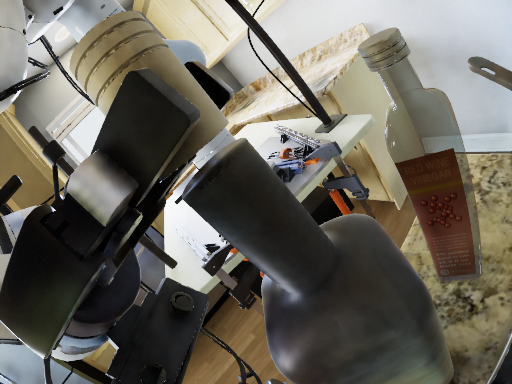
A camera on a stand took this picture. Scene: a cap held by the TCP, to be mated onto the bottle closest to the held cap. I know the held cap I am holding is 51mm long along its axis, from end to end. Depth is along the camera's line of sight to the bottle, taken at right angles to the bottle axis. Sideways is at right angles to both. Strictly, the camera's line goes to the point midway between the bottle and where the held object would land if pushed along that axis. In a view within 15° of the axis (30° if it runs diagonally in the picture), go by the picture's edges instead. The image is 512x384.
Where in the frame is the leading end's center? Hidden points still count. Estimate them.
[194, 151]
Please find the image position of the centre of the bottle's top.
[212, 167]
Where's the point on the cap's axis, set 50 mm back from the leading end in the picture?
[106, 44]
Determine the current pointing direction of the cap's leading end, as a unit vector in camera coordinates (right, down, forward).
[0.61, 0.73, 0.31]
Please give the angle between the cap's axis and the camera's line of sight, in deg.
87 degrees
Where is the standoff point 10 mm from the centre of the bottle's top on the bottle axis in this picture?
[192, 145]
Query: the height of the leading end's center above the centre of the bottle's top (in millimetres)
8 mm
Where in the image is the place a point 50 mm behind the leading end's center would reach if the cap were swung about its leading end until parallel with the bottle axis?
[98, 46]
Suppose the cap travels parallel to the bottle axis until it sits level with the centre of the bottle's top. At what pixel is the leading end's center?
[209, 166]
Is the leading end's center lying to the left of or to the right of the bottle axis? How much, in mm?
Left, 1 mm
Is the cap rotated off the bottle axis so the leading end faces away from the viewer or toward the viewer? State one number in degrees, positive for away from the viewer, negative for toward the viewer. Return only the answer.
-4
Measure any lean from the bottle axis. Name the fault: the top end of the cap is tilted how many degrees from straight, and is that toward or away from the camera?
4 degrees away from the camera
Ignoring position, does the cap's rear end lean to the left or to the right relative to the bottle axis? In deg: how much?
Right, 3 degrees
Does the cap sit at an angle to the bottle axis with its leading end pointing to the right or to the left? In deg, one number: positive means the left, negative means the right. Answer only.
+3
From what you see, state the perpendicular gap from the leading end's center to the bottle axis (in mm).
4 mm
